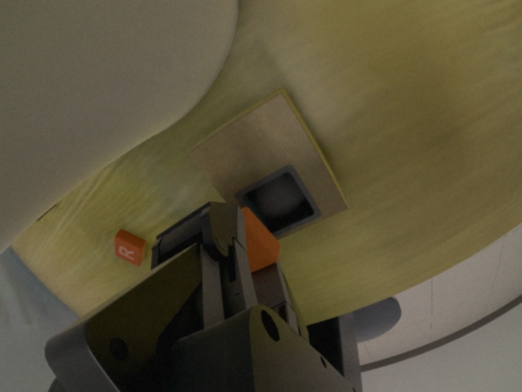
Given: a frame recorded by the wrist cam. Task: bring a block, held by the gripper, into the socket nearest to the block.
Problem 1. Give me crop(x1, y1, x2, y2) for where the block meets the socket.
crop(120, 120, 320, 320)
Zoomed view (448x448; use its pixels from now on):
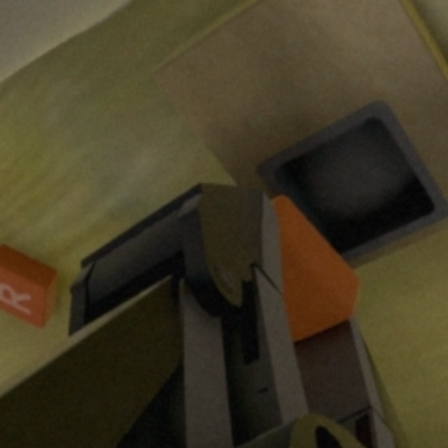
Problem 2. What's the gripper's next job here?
Tilt the block's rear end 6 degrees right, pivoting on its leading end. Roll it 7 degrees clockwise, as seen from its rear end. Shift the block 16 mm right and 12 mm to the near side. Then slide it straight in.
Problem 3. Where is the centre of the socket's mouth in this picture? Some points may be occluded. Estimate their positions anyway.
(355, 191)
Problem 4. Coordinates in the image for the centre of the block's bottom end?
(279, 262)
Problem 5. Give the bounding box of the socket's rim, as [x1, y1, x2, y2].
[269, 113, 438, 256]
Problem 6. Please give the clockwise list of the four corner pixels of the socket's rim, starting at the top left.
(269, 170), (377, 113), (438, 210), (335, 256)
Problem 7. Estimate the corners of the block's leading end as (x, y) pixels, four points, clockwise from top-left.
(199, 244), (284, 189), (364, 279), (275, 321)
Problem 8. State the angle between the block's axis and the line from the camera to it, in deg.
41 degrees
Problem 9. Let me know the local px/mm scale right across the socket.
3.7
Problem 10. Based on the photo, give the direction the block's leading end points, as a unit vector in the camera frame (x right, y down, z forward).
[0.20, -0.47, 0.86]
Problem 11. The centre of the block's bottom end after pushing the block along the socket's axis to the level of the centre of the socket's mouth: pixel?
(290, 216)
